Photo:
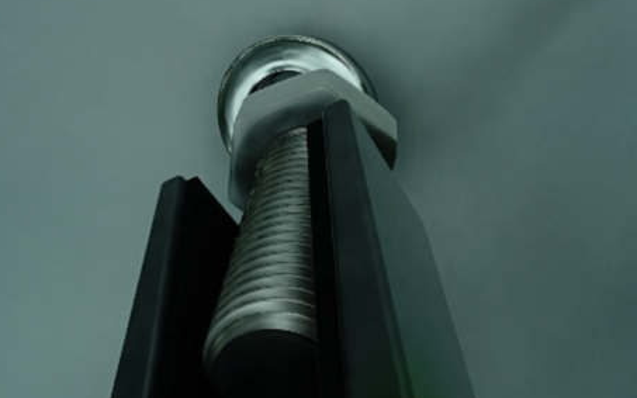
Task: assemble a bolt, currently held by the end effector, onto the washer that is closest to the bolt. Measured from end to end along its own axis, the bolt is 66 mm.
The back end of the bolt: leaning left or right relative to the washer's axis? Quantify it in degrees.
right, 15°
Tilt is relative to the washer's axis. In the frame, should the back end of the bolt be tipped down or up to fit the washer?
up
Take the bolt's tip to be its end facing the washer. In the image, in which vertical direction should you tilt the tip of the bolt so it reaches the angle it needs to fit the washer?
Down
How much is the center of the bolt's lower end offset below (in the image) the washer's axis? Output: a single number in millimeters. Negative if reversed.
0.8
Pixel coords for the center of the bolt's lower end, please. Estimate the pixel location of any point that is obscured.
[314, 146]
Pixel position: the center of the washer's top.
[292, 120]
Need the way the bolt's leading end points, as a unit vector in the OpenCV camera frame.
[0.06, -0.47, 0.88]
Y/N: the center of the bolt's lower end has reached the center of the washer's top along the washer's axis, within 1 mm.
no
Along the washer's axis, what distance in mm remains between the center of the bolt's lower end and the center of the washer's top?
14.6 mm
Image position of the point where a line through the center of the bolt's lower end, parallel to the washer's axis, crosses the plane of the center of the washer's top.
[337, 127]
